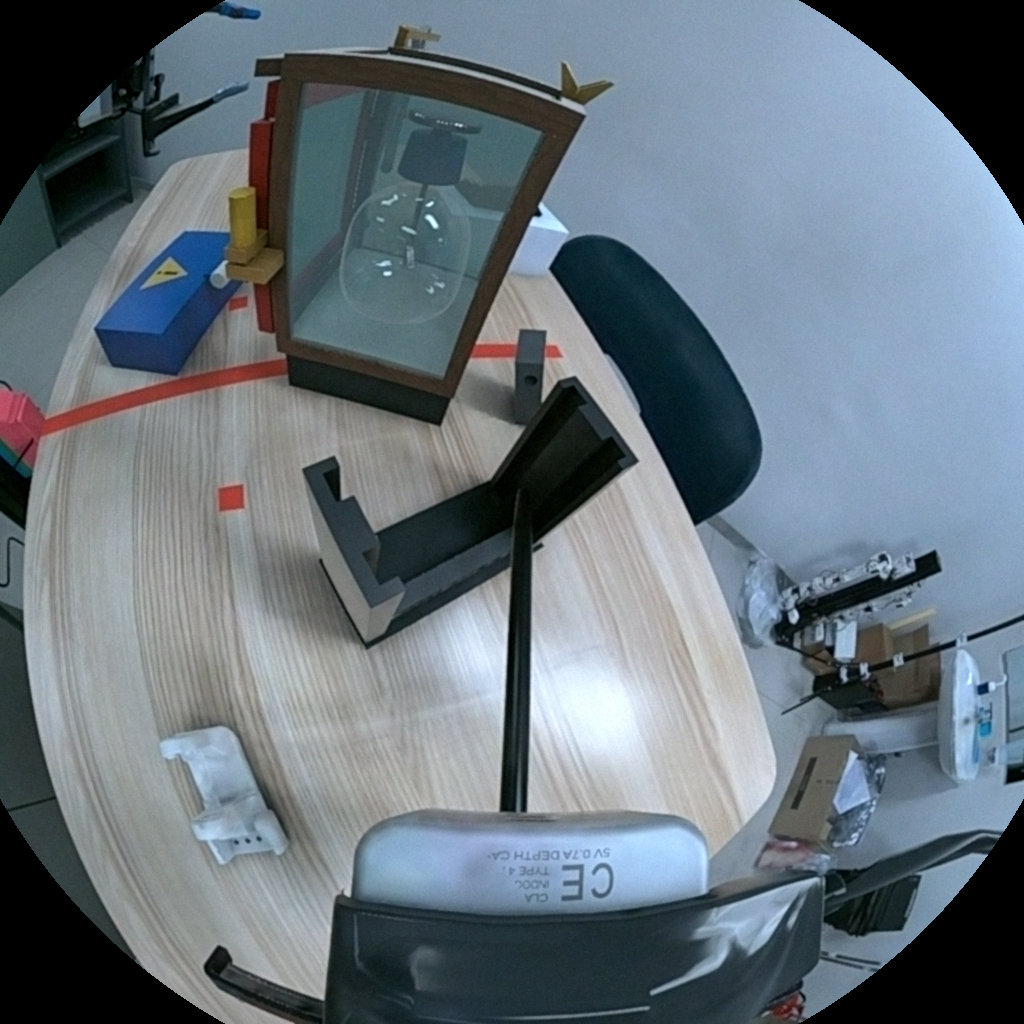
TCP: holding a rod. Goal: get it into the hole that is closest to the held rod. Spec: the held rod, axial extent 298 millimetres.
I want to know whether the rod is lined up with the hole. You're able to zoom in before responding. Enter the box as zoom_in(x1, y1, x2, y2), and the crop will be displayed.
zoom_in(420, 320, 680, 580)
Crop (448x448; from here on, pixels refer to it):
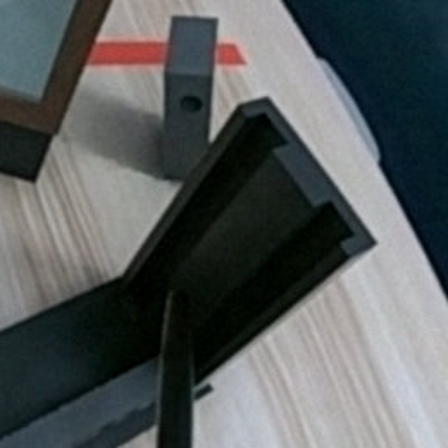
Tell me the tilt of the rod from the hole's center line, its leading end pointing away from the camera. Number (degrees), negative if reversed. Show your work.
If it were straight, the rod would be seen about 60° from end-on
It's seen about 46° from end-on
Its back end leans 60 - 46 = 14° towards the camera, so its leading end points away from the camera
Final answer: 14
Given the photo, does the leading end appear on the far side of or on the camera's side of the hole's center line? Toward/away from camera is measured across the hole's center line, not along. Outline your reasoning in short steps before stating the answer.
Leading end at (178, 293), hole at (190, 104)
Gap along the axis ≈ 101.7 mm
Pushed straight in, it lands at (198, 95)
Its miss has a component of 9.7 px towards the camera
Scale that way ≈ 1.6 px/mm
Offset = 9.7 / 1.6 = 6.1 mm
Final answer: camera's side
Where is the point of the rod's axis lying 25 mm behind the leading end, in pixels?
(177, 347)
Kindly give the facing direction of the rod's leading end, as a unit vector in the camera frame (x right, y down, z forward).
[0.04, -0.76, 0.65]
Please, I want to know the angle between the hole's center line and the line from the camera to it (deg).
44
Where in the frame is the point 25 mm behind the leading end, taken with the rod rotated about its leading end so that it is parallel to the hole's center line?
(172, 356)
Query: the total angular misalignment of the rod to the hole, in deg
14
